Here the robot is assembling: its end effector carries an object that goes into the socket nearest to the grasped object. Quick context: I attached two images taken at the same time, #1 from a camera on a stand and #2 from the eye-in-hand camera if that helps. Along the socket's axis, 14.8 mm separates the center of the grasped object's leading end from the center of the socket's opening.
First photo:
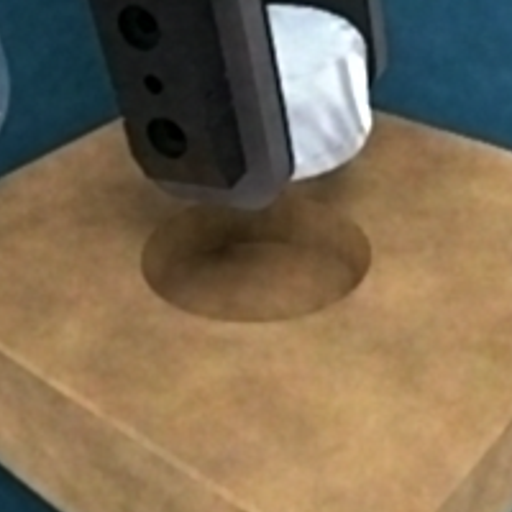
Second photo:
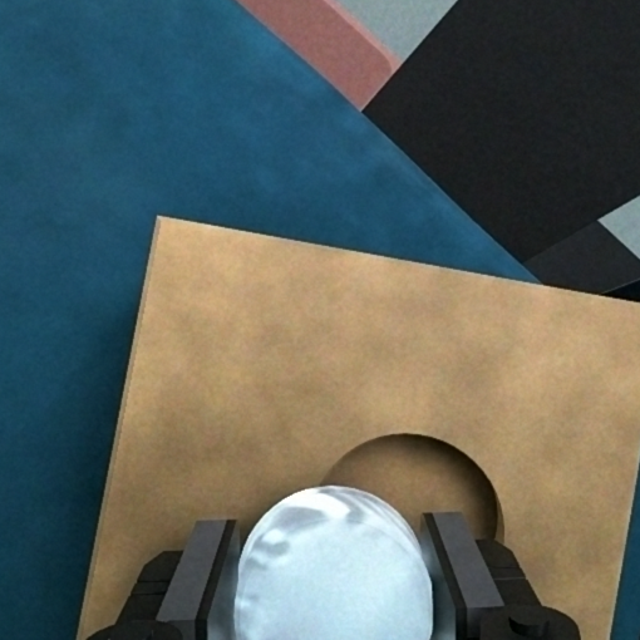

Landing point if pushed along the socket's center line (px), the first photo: [274, 209]
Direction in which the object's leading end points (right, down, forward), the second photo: [-0.06, 0.04, 1.00]
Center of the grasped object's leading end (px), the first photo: [271, 131]
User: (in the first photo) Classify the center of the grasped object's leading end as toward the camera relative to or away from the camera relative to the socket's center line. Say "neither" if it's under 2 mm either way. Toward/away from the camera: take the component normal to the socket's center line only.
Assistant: Away
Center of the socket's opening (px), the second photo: [406, 531]
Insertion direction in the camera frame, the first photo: [0.15, 0.83, 0.54]
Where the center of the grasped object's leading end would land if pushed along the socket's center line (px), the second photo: [337, 550]
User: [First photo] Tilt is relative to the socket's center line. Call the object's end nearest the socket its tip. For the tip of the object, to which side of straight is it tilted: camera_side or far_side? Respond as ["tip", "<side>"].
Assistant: ["tip", "far_side"]
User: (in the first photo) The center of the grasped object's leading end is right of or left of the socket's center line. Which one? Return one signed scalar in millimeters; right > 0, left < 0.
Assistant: 3
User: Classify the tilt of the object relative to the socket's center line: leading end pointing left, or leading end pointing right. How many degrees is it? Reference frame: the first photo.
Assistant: 1° right
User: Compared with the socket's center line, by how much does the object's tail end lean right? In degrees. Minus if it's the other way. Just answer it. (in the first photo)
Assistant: -1
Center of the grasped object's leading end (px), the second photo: [331, 578]
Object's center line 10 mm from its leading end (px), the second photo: [331, 600]
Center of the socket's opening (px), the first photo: [255, 251]
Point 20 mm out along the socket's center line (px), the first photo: [249, 139]
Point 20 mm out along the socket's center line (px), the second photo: [408, 568]
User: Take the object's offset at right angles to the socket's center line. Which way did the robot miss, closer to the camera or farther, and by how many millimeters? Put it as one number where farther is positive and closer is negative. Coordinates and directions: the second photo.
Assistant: +4 mm
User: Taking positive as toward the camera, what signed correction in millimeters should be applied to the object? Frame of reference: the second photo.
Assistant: +4 mm
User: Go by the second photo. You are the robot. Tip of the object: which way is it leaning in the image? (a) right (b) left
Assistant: b
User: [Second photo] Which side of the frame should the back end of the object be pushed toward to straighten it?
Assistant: Left
